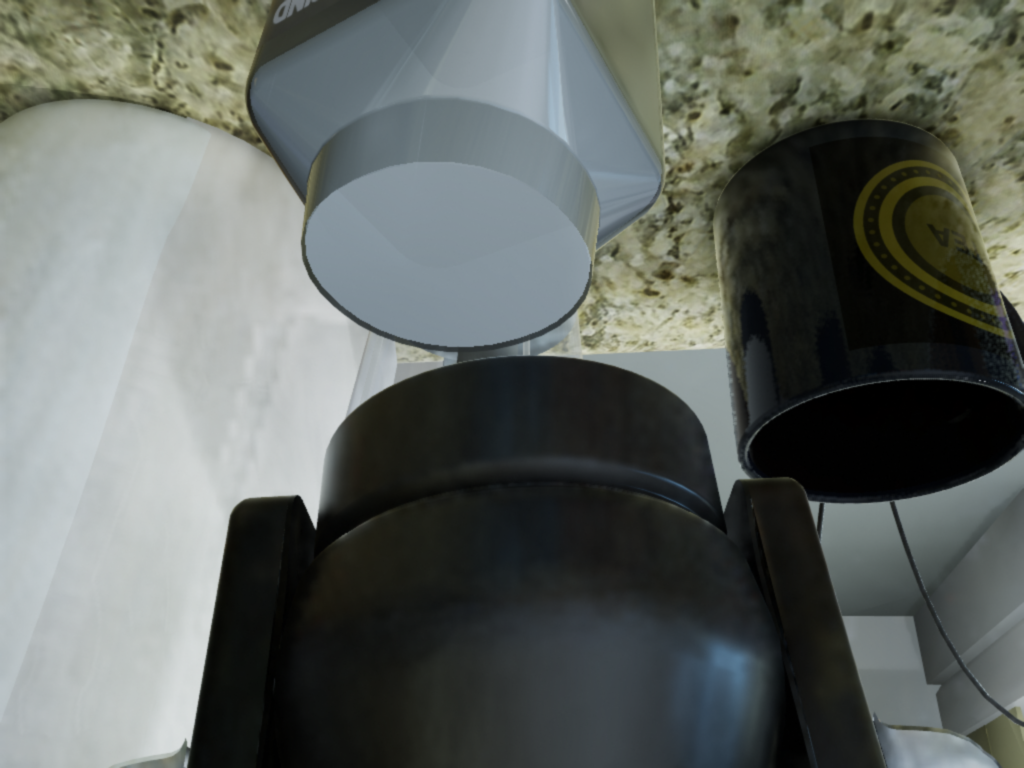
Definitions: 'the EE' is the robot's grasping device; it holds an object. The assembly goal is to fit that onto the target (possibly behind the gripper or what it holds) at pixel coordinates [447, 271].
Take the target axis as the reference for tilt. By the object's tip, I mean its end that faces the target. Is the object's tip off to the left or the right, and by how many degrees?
The left, 5°

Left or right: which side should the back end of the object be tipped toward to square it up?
Left

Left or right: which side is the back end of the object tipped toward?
Right

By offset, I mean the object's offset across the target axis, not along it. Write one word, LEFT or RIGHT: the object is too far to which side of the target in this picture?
RIGHT

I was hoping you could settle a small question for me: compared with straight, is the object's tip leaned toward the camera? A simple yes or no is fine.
No
